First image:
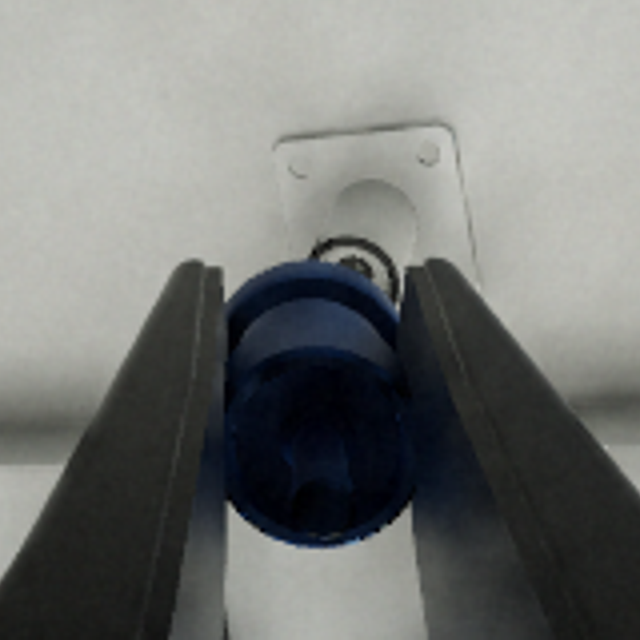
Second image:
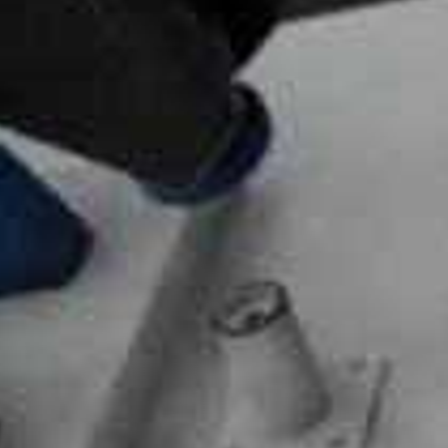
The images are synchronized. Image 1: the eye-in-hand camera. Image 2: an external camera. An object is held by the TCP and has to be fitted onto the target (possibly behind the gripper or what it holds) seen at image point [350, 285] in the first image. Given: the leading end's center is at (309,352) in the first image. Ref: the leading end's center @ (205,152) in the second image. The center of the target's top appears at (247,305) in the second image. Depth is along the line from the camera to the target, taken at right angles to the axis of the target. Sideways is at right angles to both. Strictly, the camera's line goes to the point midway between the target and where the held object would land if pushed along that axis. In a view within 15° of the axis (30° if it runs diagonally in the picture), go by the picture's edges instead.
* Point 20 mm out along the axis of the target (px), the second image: (176,147)
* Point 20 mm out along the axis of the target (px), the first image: (309,396)
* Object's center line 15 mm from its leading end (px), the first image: (319,452)
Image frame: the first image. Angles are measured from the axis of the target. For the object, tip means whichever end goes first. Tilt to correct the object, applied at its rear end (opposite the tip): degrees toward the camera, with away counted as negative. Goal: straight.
-6.8°
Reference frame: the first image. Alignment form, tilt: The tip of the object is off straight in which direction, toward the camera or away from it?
The tip is off straight by 6.8° away from the camera.
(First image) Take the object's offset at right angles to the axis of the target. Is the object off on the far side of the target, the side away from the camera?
No
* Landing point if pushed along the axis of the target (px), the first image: (348,253)
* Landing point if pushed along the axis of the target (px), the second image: (272,303)
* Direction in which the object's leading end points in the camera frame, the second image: [0.27, 0.59, 0.76]
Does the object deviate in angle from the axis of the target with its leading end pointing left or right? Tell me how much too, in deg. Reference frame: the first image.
10.7° left
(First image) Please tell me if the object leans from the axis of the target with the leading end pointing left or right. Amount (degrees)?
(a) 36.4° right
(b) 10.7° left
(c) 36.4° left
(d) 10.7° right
b
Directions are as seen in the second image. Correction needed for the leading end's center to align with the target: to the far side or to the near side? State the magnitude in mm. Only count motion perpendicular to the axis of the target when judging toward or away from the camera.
2 mm to the far side
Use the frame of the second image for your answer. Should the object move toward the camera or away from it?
away
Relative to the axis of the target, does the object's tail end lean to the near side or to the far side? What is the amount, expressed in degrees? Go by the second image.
11.5° to the near side
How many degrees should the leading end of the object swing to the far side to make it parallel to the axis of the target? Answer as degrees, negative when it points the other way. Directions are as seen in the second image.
-11.5
